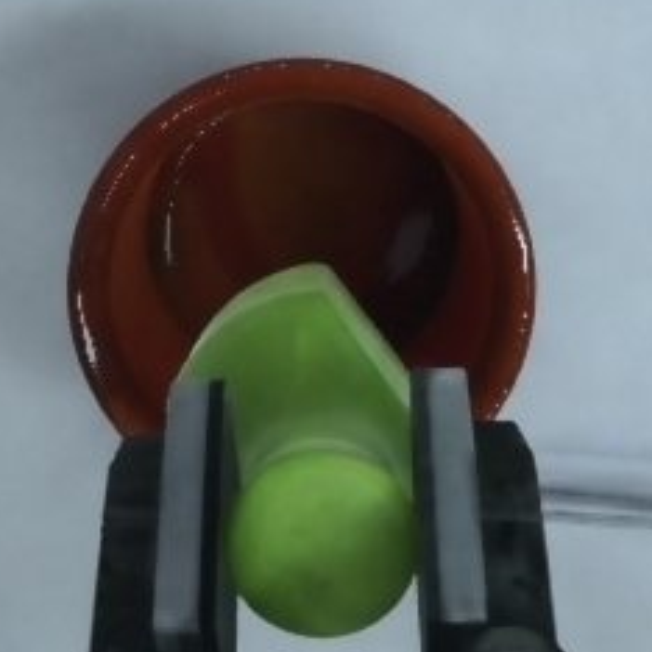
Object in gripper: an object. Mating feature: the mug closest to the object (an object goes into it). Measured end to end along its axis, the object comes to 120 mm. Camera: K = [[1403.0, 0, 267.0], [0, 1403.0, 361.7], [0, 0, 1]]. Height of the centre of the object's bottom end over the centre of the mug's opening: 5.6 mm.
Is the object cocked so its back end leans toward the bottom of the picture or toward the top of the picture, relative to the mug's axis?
up
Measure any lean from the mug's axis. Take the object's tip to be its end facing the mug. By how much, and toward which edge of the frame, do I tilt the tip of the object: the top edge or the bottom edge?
4.3° toward the top edge
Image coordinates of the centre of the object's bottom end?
(319, 349)
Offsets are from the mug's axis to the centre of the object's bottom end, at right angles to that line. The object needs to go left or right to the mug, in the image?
Left
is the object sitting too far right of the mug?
yes
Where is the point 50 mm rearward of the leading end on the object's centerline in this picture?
(319, 405)
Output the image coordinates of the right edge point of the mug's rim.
(515, 301)
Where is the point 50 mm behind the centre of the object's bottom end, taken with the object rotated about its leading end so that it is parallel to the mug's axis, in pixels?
(322, 428)
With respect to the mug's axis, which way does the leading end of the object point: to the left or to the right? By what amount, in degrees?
right, 0.7°
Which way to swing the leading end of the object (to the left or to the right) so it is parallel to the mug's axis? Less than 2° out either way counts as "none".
none
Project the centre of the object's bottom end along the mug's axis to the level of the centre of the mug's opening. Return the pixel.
(319, 342)
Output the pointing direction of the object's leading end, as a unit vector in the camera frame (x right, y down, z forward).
[0.04, -0.18, 0.98]
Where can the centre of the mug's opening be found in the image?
(299, 299)
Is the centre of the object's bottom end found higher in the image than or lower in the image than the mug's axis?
lower
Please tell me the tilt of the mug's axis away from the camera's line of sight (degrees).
12.2°
